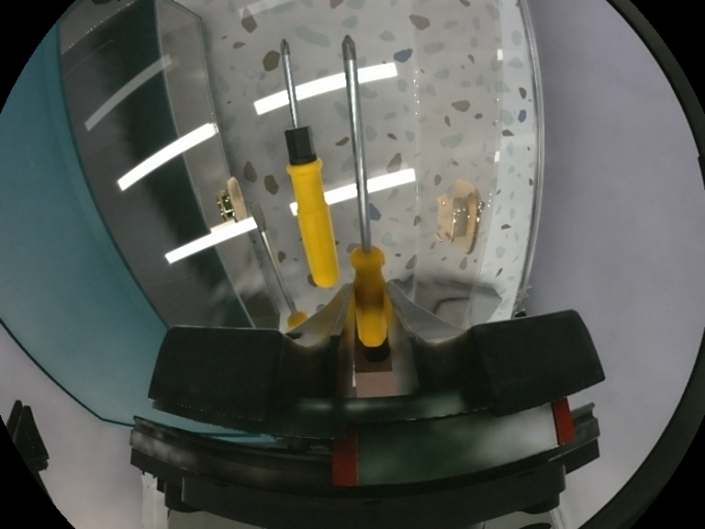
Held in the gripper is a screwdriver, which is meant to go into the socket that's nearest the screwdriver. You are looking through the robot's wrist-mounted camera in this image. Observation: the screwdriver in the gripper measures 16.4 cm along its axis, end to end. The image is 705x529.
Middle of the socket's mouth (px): (376, 350)
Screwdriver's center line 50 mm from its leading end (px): (369, 279)
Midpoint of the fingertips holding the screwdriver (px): (368, 276)
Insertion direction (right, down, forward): [0.07, 0.80, 0.59]
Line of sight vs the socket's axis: 35°
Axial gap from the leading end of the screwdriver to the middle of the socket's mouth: 5 mm
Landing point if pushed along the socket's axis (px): (372, 341)

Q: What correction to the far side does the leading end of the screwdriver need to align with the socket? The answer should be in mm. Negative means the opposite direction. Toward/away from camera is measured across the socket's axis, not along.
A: -8

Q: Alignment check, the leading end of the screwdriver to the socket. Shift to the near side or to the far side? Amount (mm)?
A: Near side, 8 mm

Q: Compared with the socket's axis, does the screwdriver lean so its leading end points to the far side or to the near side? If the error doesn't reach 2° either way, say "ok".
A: ok

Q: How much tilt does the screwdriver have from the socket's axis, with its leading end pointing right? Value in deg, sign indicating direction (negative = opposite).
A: +1

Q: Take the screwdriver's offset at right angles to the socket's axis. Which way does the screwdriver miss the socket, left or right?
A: left

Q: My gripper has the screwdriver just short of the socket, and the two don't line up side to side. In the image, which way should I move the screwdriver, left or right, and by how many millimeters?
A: Right, 2 mm
